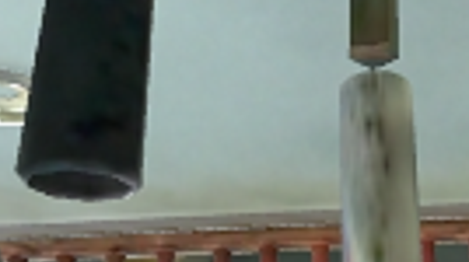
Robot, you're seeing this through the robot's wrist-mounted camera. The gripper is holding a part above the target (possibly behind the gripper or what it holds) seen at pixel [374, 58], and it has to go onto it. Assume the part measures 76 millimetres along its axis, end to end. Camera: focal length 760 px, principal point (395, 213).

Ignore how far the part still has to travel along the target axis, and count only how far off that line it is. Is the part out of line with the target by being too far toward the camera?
No
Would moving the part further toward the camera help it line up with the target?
Yes
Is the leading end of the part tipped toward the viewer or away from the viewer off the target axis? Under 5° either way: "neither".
away
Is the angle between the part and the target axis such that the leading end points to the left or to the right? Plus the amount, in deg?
0°
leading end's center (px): (376, 90)
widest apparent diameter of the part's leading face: 73 px
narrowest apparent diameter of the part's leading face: 39 px
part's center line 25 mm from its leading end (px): (380, 225)
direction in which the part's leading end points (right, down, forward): [-0.04, -0.92, 0.40]
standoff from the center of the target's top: 2 mm
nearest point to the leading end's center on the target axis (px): (374, 71)
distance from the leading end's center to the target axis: 7 mm
